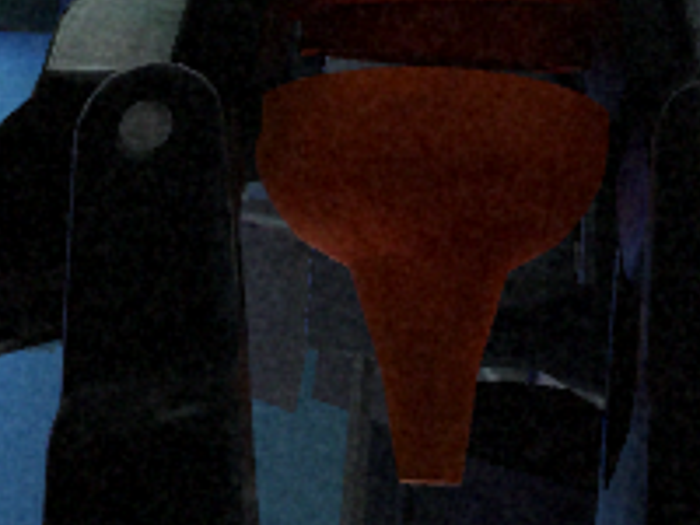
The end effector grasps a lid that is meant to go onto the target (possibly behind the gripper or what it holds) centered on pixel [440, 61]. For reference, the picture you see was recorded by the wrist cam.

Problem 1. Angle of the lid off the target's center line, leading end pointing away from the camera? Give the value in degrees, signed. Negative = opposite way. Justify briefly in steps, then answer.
If it were straight, the lid would be seen about 90° from end-on
It's seen about 74° from end-on
Its rear end leans 90 - 74 = 16° nearer to the camera, so its leading end points further from the camera
So: +16

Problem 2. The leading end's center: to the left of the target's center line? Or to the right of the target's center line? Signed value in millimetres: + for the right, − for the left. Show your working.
Leading end at [431, 119], target at [440, 61]
Gap along the axis ≈ 5.4 mm
Pushed straight on, it lands at [434, 61]
Its miss has a component of 5.7 px to the left
Scale that way ≈ 10.07 px/mm
Offset = 5.7 / 10.07 = 0.6 mm
So: -0.6
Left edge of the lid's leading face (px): [250, 109]
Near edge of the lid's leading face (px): [433, 59]
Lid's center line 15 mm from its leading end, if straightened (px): [421, 292]
